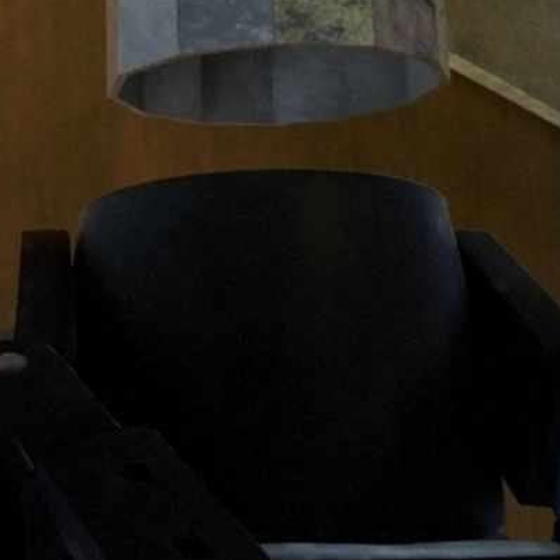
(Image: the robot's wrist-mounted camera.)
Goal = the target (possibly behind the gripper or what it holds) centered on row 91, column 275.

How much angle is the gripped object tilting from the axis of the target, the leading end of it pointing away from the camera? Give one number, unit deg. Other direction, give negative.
3.2

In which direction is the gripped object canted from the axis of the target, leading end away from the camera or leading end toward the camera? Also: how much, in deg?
3.2 degrees away

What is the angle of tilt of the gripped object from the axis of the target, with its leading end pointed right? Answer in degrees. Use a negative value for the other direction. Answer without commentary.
-0.5

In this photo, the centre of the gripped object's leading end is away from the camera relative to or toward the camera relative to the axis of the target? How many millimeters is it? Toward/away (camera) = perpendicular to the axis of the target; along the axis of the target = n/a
4 mm toward

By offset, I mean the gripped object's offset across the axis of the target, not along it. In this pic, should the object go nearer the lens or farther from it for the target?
Farther
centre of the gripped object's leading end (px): [258, 208]
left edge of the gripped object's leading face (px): [81, 215]
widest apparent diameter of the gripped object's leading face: 365 px
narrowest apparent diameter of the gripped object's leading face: 71 px
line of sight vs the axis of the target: 76.2 degrees
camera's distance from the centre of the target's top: 17.1 cm
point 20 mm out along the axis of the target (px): [281, 225]
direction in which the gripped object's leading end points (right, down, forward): [-0.01, -0.96, 0.28]
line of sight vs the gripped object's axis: 78.8 degrees
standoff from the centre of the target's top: 18 mm
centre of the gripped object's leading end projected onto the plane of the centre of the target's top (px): [252, 86]
